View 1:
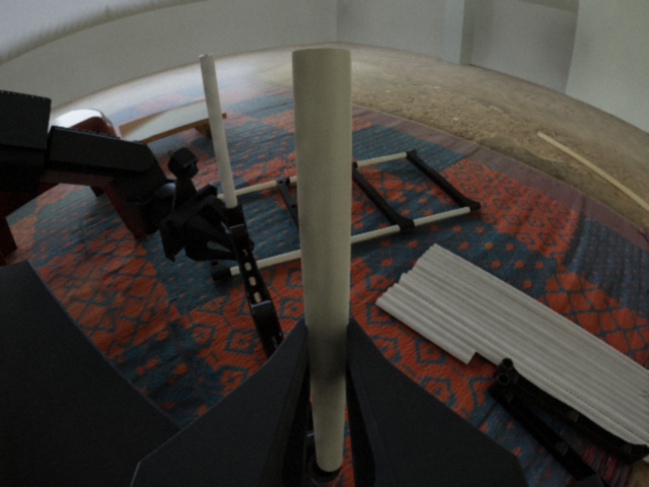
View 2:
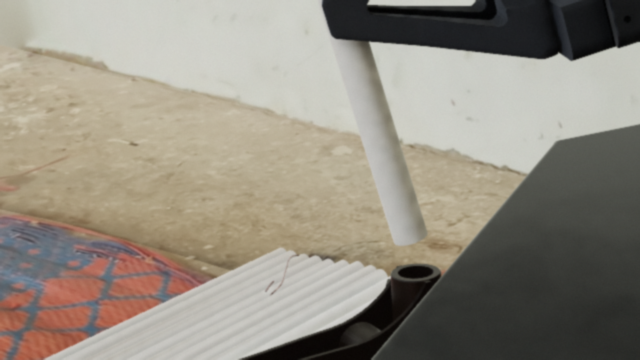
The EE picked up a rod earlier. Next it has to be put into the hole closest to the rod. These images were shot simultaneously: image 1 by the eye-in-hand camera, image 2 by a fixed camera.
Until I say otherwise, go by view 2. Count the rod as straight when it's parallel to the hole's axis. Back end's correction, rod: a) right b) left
a

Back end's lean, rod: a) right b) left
b

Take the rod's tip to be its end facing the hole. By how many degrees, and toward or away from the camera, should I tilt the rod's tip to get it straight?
1.7 degrees, toward the camera.

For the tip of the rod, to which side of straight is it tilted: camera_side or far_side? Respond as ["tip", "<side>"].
["tip", "far_side"]

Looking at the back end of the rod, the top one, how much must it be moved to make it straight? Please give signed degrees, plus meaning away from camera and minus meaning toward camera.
+1.7°

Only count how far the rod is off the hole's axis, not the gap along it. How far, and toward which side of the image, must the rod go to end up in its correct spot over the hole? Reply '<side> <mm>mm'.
right 1.0mm

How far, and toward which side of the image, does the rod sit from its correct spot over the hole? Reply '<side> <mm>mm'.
left 1.0mm

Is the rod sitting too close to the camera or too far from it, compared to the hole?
Too far
